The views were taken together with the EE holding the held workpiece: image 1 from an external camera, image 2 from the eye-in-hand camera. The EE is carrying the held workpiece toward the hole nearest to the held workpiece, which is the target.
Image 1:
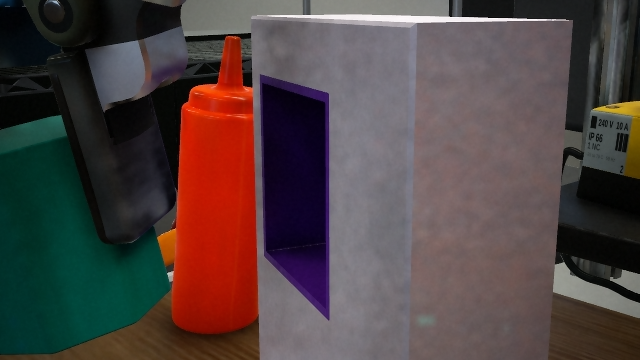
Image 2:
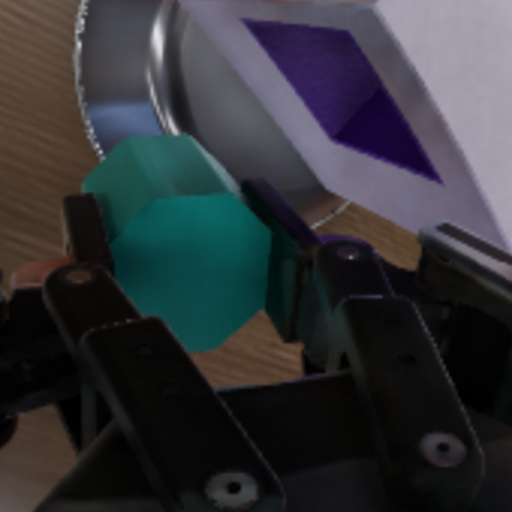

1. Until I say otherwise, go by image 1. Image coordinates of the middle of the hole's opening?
[291, 187]

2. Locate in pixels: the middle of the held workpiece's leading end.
[140, 197]

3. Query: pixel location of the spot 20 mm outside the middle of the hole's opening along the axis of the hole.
[207, 195]

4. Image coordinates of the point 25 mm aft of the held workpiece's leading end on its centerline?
[24, 234]

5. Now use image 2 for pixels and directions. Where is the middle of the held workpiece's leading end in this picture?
[229, 180]

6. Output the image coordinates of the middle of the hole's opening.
[338, 95]

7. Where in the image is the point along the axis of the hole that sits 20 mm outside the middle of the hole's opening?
[283, 153]

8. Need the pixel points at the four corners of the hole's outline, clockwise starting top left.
[247, 24], [347, 36], [435, 177], [331, 138]

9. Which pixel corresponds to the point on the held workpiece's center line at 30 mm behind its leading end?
[137, 269]

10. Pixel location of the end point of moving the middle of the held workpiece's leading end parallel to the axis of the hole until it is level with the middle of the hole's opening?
[327, 79]

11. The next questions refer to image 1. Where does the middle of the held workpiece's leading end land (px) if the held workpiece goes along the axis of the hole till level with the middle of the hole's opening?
[284, 183]

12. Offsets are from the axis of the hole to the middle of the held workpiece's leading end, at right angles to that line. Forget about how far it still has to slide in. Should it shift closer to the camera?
Yes

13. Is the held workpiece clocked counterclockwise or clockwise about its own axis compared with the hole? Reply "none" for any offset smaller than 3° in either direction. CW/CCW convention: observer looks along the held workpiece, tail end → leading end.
none

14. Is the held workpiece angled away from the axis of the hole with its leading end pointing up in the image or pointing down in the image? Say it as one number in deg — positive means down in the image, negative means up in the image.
-12.0

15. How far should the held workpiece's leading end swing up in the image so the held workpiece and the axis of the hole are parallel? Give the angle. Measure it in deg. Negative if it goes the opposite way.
-12.0

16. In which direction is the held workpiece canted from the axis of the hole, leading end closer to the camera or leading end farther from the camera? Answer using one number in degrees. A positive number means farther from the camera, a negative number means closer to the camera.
2.3

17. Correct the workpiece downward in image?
Yes

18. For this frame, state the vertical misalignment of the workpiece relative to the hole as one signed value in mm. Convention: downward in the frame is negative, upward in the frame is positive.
+1 mm
